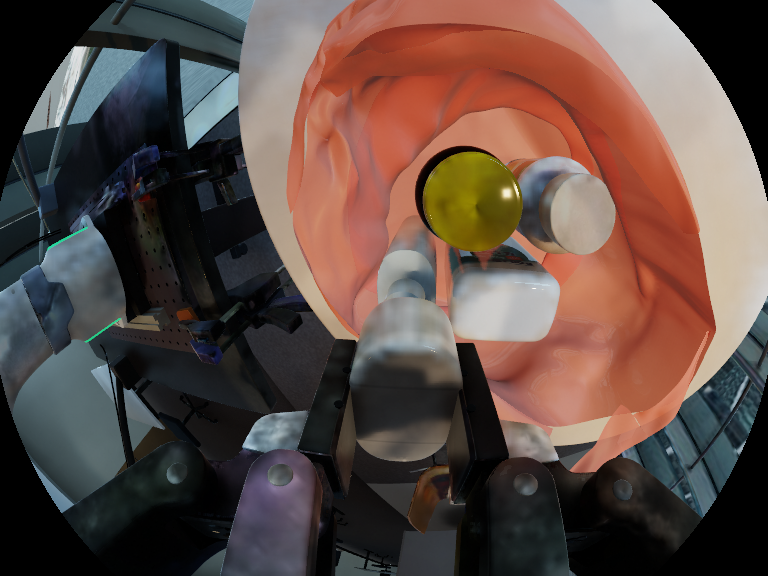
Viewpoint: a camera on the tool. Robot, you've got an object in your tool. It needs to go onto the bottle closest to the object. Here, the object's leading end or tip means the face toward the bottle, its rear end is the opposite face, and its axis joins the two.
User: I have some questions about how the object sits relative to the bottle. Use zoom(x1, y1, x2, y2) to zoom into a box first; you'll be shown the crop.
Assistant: zoom(300, 200, 520, 420)
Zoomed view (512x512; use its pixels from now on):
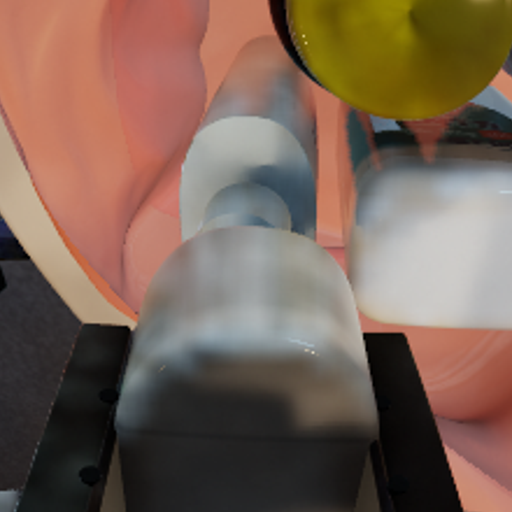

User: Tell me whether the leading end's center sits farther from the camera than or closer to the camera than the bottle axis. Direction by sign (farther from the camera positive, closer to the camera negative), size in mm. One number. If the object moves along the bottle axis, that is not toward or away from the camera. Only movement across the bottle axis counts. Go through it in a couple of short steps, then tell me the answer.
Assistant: Leading end at (244, 384), bottle at (239, 257)
Gap along the axis ≈ 38.8 mm
Pushed straight on, it lands at (265, 242)
Its miss has a component of 18.6 px closer to the camera
Scale that way ≈ 4.78 px/mm
Offset = 18.6 / 4.78 = 3.9 mm
So: -3.9

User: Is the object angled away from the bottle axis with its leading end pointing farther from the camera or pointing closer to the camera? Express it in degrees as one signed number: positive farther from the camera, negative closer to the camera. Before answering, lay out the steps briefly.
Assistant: Leading end at (244, 384)
20 mm back along its center line: (241, 503)
If it were straight, that would be at (223, 505)
The difference has a component of 4.3 px closer to the camera
At about 5.68 px/mm, that's 4.3 / 5.68 = 0.8 mm
Its rear end leans asin(0.8 / 20) = 2° that way, so its leading end points farther from the camera
So: +2
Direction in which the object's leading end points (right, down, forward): [0.07, -0.40, 0.91]
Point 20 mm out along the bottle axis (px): (226, 319)
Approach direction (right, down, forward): [0.16, -0.42, 0.89]
